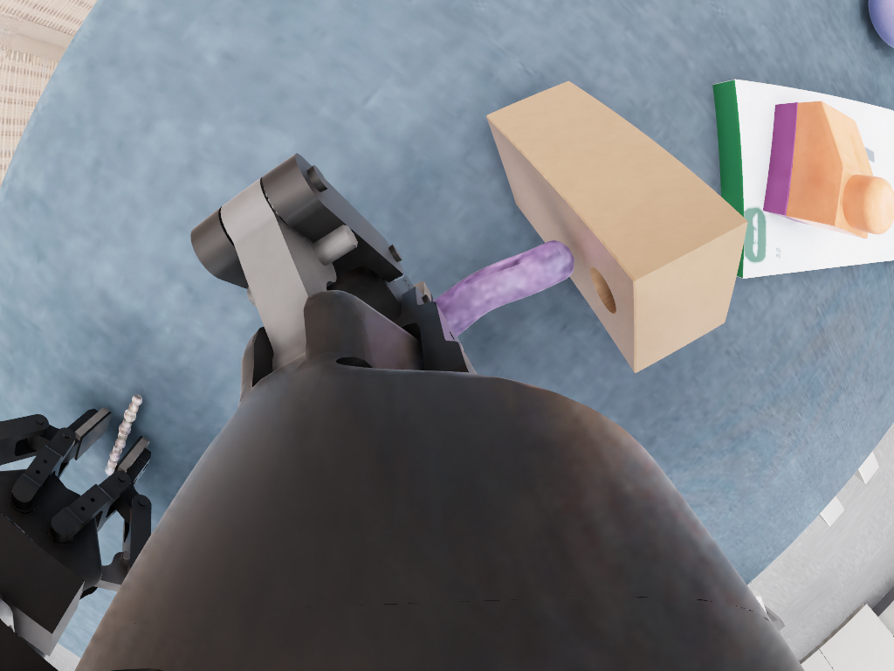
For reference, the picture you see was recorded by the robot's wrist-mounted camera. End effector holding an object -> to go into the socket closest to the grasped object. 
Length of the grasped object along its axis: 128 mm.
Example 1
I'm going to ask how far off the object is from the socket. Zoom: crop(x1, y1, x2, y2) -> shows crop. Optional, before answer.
crop(440, 140, 650, 350)
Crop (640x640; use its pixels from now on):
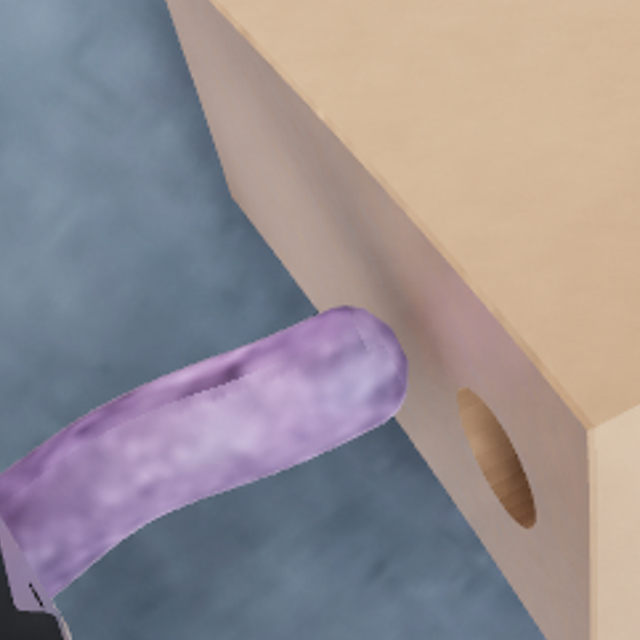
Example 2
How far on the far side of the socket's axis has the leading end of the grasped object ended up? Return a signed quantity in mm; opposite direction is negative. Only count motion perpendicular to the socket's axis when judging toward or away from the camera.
6
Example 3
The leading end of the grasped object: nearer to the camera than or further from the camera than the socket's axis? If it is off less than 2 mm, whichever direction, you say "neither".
further
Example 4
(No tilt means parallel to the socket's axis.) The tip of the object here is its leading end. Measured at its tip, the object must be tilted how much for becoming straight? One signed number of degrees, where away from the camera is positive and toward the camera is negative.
+11°
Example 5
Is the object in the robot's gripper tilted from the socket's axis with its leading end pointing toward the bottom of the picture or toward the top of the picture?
down
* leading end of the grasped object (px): (402, 348)
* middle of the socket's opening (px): (495, 458)
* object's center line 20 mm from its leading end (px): (245, 416)
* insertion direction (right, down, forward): [0.89, -0.44, -0.09]
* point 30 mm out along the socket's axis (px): (257, 578)
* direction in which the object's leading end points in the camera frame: [0.88, -0.38, -0.28]
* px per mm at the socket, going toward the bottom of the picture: 9.0
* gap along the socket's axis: 3 mm
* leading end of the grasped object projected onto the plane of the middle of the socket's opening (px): (421, 339)
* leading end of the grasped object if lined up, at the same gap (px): (476, 468)
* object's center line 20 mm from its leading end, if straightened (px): (249, 424)
